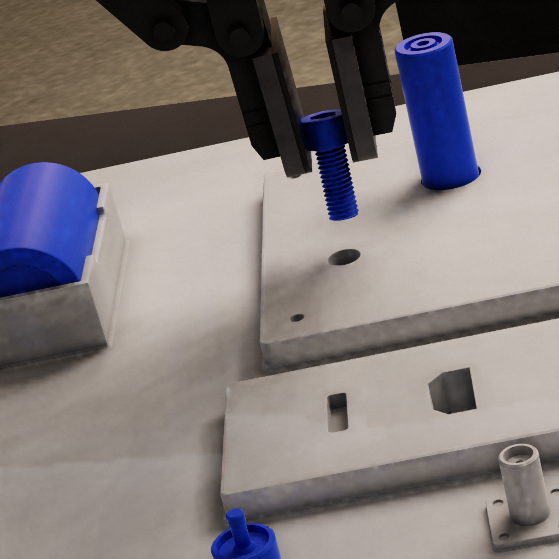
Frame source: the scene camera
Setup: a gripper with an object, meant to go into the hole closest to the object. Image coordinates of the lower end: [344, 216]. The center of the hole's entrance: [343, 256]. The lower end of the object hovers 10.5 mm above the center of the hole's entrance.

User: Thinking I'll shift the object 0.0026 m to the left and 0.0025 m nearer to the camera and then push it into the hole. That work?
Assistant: No. Swing the object's rear end 11° nearer to the camera, pivoting on its lower end. Then make that move, and guide it straight in.
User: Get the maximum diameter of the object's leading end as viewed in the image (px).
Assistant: 31 px
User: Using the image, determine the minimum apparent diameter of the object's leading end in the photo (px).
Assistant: 7 px
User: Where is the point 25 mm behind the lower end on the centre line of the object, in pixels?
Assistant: [325, 126]
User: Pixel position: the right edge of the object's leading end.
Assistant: [359, 213]
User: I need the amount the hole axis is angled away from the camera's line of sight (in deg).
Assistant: 64°
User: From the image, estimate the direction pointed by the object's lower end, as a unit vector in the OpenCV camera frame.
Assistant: [0.21, 0.94, 0.27]
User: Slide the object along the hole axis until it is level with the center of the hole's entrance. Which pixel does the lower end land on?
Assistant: [352, 250]
